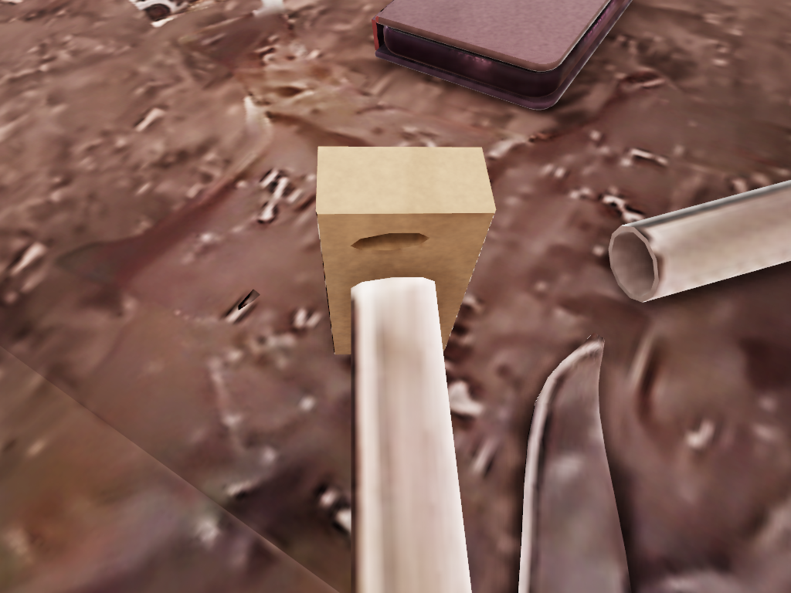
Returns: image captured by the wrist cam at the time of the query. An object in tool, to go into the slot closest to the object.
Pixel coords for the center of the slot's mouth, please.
(390, 241)

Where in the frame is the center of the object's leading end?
(392, 284)

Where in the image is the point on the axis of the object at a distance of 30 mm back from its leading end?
(403, 472)

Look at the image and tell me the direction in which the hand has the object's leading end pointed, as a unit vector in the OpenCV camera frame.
[-0.05, -0.84, 0.54]

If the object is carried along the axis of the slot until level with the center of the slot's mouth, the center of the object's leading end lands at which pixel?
(388, 230)

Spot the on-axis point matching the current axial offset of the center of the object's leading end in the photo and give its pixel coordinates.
(393, 295)

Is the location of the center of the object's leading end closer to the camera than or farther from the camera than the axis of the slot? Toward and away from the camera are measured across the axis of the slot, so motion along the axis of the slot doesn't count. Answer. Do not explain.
Closer

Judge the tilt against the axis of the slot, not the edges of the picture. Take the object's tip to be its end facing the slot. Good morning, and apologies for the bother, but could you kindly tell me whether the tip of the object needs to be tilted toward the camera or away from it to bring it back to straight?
Toward

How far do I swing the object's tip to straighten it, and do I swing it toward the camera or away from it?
2°, toward the camera
